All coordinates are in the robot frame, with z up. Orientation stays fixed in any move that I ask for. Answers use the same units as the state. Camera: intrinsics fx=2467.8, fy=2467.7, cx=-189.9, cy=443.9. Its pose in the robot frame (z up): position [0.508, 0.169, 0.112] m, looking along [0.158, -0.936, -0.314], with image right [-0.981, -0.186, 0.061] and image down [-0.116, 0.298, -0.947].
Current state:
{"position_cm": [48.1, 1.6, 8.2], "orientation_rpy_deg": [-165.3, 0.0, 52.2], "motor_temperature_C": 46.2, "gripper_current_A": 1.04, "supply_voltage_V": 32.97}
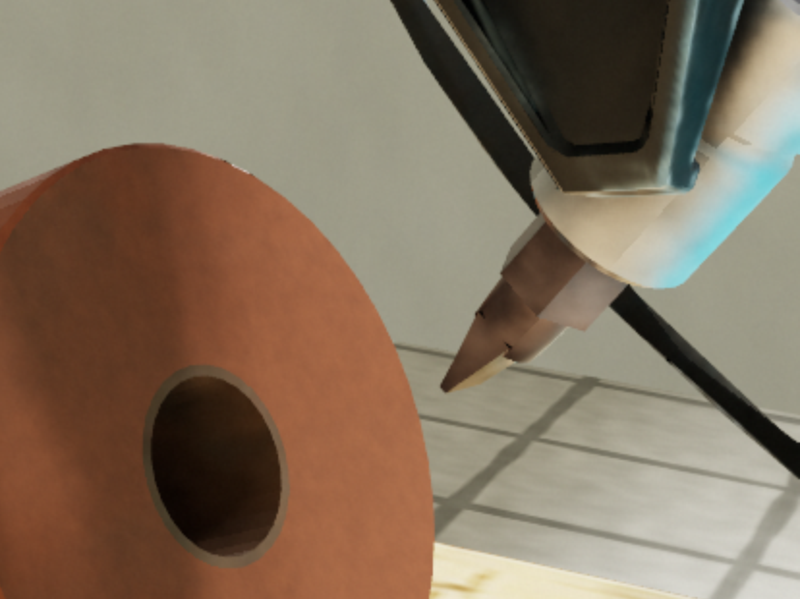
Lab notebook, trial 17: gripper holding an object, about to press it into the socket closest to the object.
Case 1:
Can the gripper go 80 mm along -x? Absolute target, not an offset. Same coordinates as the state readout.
[40.1, 1.6, 8.2]

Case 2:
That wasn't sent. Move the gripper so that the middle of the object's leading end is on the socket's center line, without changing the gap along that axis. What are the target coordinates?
[48.0, 1.5, 8.1]
